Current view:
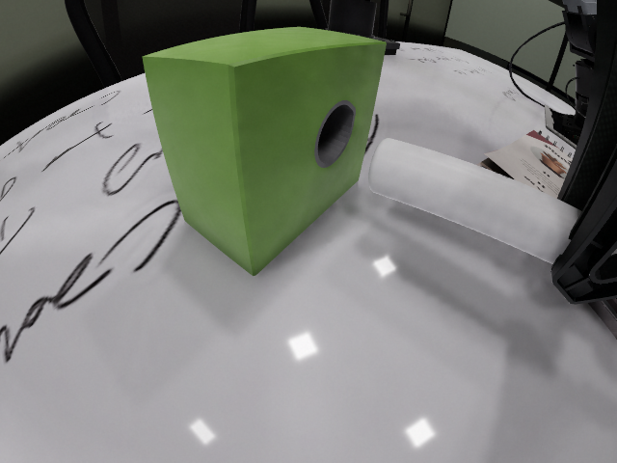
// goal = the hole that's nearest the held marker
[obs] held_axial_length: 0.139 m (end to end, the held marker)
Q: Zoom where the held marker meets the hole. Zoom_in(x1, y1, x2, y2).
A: zoom_in(290, 60, 570, 340)
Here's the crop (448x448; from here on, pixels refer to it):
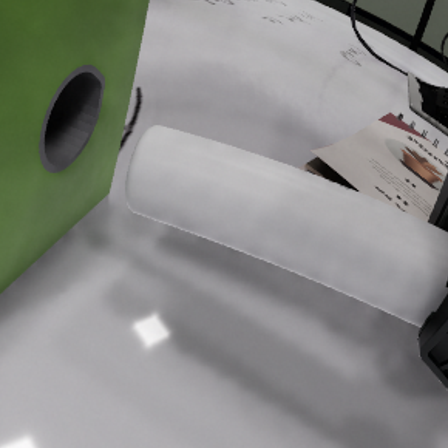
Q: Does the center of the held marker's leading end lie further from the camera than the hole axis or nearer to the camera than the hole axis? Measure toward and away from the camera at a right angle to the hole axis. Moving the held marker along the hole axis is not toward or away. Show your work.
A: Leading end at (140, 167), hole at (75, 118)
Gap along the axis ≈ 11.5 mm
Pushed straight in, it lands at (87, 143)
Its miss has a component of 21.5 px further from the camera
Scale that way ≈ 2.2 px/mm
Offset = 21.5 / 2.2 = 9.8 mm
So: further
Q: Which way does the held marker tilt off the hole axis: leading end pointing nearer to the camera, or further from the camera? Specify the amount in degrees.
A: further, 2°
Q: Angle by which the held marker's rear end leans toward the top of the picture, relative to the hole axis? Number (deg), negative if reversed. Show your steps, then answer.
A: Leading end at (140, 167)
50 mm back along its center line: (396, 262)
If it were straight, that would be at (377, 298)
The difference has a component of 40.7 px toward the top of the picture
At about 5.7 px/mm, that's 40.7 / 5.7 = 7.1 mm
Its rear end leans asin(7.1 / 50) = 8° that way, so its leading end points toward the bottom of the picture
So: 8
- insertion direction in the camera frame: [-0.80, -0.48, 0.36]
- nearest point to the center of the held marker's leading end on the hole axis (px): (134, 143)
